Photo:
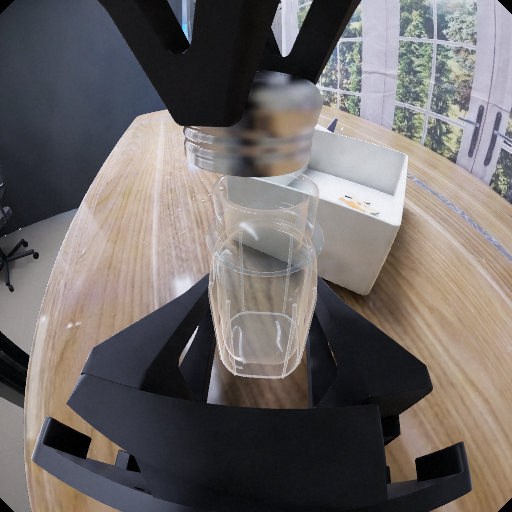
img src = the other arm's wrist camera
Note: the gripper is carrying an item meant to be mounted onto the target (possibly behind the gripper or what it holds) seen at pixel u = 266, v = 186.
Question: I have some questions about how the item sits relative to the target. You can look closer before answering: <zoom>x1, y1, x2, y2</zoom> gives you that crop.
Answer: <zoom>110, 10, 340, 240</zoom>
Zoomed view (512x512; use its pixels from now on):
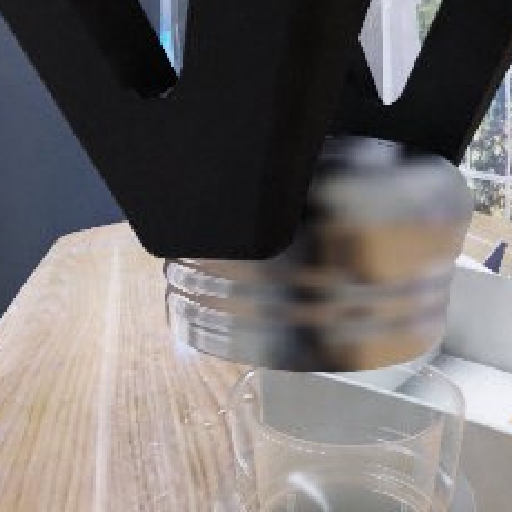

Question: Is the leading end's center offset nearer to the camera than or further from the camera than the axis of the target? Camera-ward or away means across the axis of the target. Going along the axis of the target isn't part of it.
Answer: Further

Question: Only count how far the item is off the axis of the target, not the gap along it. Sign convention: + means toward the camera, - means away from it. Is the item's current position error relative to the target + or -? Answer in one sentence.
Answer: The error is -.

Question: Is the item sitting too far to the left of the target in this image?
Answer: Yes

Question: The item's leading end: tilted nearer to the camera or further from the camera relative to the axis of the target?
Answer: Further

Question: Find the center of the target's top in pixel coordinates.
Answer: x=347, y=392

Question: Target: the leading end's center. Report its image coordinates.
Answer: x=306, y=308

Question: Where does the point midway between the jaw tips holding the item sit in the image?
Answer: x=319, y=226

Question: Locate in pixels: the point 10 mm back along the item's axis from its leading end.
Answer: x=311, y=229

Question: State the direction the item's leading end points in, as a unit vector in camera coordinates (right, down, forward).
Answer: [-0.07, 0.68, 0.73]

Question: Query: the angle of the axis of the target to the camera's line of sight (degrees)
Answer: 63

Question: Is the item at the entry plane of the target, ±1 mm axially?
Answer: No

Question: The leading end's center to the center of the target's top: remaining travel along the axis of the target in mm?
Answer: 10 mm

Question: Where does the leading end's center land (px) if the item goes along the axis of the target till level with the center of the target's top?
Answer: x=308, y=384

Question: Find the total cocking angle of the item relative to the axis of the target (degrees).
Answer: 6
